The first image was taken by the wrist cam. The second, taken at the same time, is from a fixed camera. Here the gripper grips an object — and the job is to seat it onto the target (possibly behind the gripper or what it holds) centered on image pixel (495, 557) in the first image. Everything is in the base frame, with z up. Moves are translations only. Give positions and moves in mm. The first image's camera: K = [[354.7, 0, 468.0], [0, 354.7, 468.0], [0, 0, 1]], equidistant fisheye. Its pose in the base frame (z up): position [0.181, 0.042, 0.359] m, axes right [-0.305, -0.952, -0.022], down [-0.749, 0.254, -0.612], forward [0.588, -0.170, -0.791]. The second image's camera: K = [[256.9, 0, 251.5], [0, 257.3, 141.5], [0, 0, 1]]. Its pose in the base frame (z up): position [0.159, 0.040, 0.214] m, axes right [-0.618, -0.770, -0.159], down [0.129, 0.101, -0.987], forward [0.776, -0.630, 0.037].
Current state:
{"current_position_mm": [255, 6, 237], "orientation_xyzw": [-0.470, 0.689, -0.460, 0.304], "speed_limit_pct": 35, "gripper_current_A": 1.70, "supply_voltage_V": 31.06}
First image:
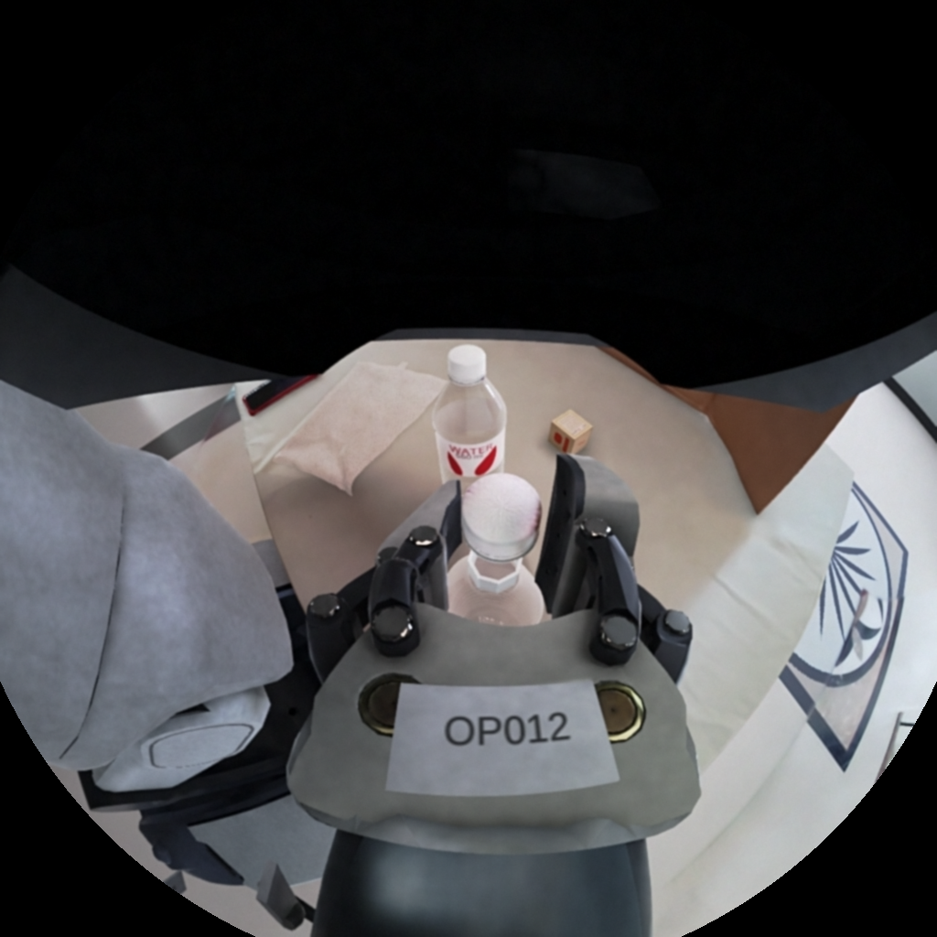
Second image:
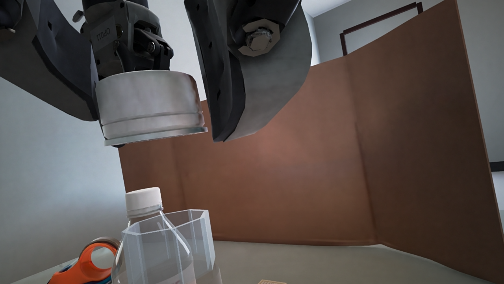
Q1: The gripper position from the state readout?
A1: [255, 6, 237]
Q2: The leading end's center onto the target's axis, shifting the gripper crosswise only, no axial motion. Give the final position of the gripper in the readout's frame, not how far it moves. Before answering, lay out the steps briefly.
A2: Now at [255, 6, 237]
Move by [-2, 2, 0]
x: 255 - 2 = 253
y: 6 + 2 = 8
z: 237 + 0 = 237
Answer: [253, 8, 237]
